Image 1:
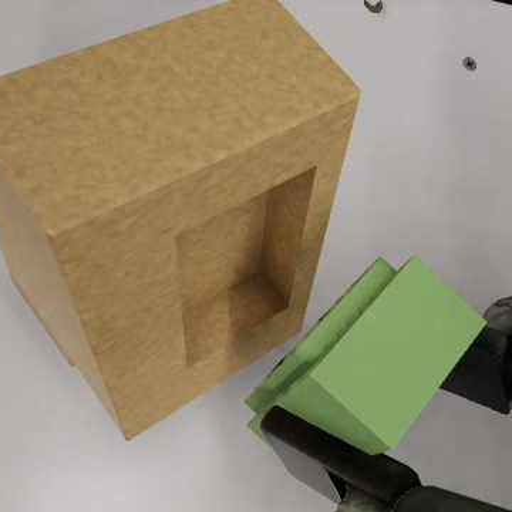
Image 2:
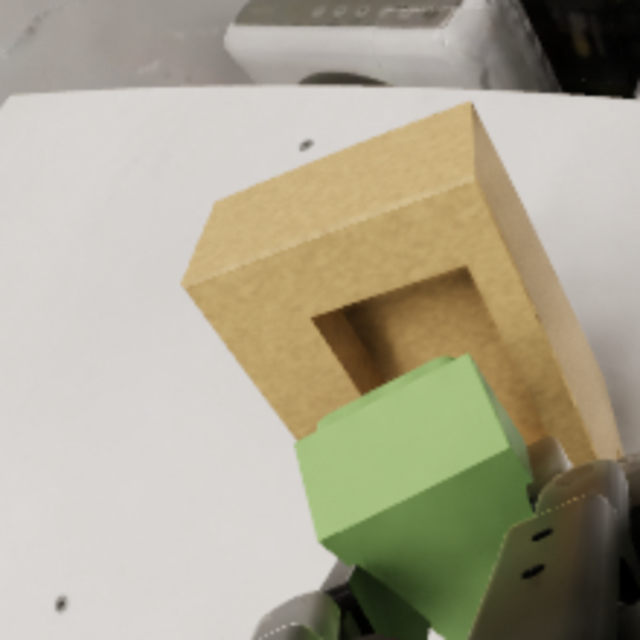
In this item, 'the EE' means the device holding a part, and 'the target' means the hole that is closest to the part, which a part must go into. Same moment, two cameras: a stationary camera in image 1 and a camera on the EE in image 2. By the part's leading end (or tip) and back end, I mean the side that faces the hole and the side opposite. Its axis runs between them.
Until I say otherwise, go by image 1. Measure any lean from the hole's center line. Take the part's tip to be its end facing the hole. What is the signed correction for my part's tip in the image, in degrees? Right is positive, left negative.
9°
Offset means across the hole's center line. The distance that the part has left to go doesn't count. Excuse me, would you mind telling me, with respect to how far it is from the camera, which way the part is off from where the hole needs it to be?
Too near the camera
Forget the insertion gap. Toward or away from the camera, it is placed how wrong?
Too much toward the camera
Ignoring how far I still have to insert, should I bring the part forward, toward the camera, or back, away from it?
I should bring it back.
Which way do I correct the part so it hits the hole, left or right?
left
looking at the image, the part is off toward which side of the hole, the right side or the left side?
the right side
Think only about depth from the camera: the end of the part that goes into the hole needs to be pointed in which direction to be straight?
Away from the camera
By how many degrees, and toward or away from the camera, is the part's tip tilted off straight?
16 degrees, toward the camera.
